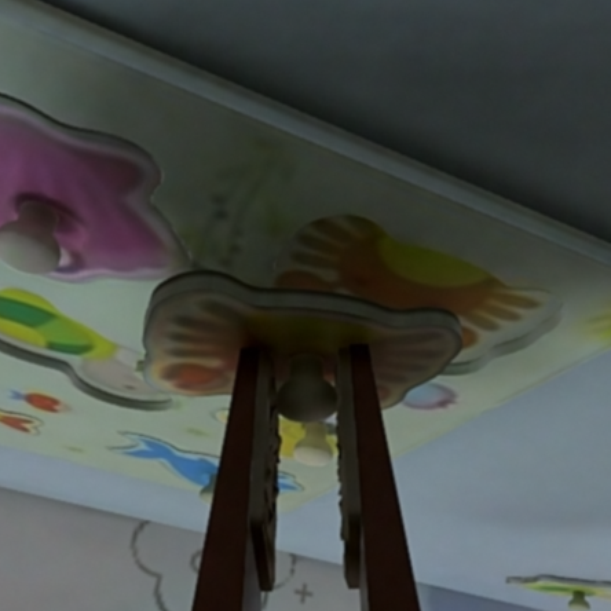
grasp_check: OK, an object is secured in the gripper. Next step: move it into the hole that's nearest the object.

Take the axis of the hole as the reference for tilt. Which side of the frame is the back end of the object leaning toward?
Right
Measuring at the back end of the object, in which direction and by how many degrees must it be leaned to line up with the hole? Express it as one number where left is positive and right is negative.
+9°
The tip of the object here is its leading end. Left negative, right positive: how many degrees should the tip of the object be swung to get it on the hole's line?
9°
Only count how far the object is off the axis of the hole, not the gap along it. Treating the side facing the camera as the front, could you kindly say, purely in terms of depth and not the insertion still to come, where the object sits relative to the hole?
In front of it
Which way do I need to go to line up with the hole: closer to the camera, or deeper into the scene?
Deeper into the scene.
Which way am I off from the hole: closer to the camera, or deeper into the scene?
Closer to the camera.
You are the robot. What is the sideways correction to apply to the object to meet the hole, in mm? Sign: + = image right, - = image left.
+20.8 mm
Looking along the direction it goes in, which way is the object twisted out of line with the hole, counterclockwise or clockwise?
It's twisted 6° counterclockwise out of line.
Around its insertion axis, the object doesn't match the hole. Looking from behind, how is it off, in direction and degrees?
Counter-clockwise by 6°
